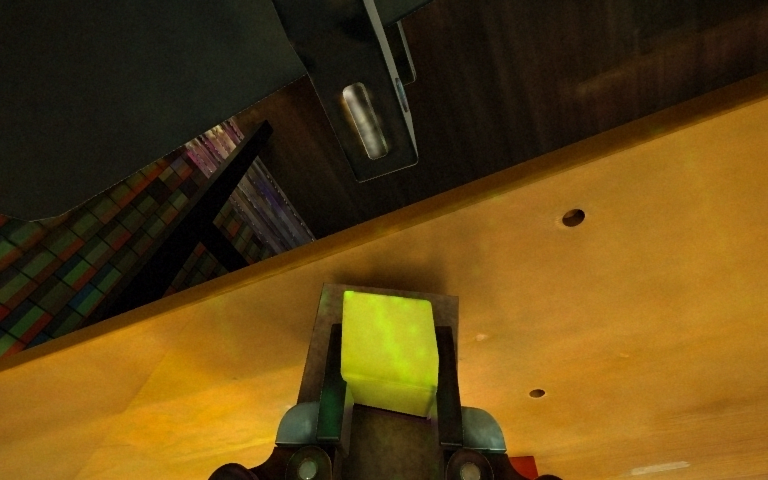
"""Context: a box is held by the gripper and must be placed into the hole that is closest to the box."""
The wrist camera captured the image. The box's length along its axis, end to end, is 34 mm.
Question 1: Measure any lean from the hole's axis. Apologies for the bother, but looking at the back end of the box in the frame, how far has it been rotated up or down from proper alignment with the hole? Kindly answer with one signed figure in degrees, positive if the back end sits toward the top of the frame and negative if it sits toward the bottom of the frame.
+4°
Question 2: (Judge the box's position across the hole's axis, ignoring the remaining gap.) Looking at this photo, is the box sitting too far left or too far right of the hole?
It's sitting too far left.
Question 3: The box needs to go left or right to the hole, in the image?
Right
